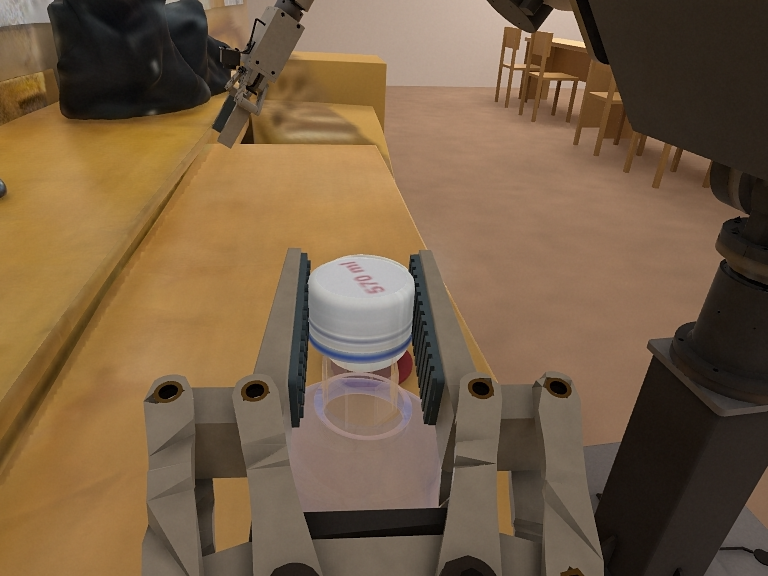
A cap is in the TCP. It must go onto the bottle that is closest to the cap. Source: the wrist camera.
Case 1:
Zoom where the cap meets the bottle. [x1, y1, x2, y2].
[220, 200, 470, 450]
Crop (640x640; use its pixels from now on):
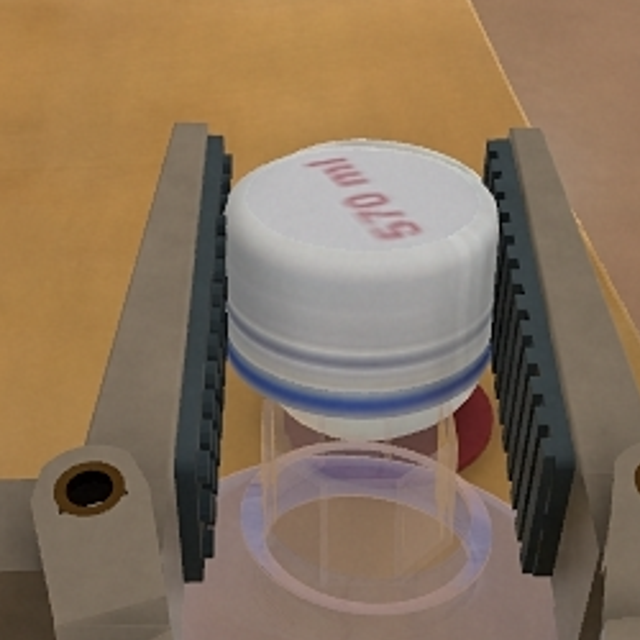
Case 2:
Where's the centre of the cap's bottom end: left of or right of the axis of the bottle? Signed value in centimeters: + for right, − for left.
+0.01
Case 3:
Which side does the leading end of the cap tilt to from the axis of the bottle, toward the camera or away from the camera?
toward
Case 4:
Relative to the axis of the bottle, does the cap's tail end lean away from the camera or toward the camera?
away
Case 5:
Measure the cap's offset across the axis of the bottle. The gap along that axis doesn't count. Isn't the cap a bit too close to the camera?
Yes
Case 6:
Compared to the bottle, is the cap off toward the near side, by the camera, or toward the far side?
Toward the near side, 5.0 mm.
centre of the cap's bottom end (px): x=359, y=343
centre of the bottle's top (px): x=357, y=422
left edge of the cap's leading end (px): x=225, y=340
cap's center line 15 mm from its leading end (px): x=361, y=239
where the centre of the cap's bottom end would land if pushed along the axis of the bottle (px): x=357, y=445
